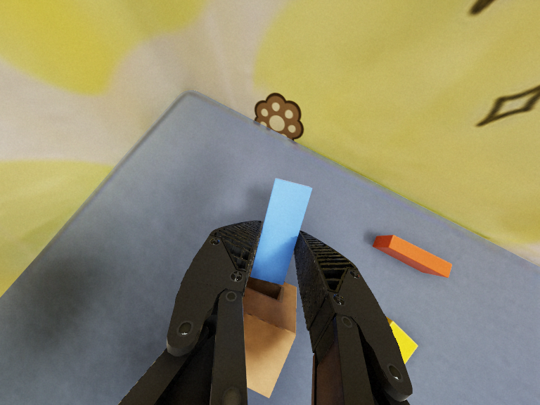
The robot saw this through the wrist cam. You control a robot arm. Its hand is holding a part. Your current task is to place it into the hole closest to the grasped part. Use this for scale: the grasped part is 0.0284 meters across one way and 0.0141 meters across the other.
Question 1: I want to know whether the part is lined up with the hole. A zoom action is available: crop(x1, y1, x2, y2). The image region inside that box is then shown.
crop(180, 140, 380, 340)
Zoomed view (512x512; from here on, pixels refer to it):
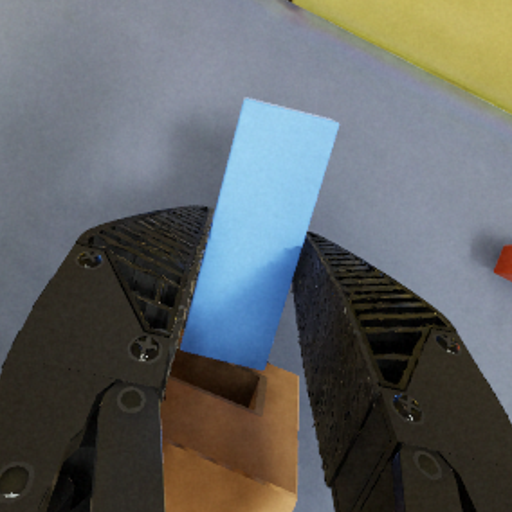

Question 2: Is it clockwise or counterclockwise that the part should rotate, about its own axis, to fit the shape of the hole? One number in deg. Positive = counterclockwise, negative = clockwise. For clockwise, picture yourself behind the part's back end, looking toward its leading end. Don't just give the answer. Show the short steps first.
Across its leading end, its midline runs from (182, 338) to (263, 358)
Matched to the hole, that would run from (183, 334) to (263, 362)
So it's rolled about 8° counterclockwise
Answer: -8

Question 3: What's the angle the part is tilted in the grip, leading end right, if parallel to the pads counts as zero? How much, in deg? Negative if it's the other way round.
0

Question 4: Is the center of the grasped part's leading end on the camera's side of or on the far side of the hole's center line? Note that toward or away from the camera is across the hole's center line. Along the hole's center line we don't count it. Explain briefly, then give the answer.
Leading end at (223, 348), hole at (213, 374)
Gap along the axis ≈ 5.1 mm
Pushed straight in, it lands at (218, 360)
Its miss has a component of 14.8 px away from the camera
Scale that way ≈ 1.99 px/mm
Offset = 14.8 / 1.99 = 7.4 mm
Answer: Far side

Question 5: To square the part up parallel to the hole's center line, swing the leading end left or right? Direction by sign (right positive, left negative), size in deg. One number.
-3

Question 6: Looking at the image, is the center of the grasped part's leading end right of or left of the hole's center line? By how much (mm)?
0.0 mm

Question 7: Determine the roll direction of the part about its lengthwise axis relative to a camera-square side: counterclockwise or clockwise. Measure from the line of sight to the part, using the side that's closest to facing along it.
Counterclockwise

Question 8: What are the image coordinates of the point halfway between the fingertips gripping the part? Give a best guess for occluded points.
(252, 229)
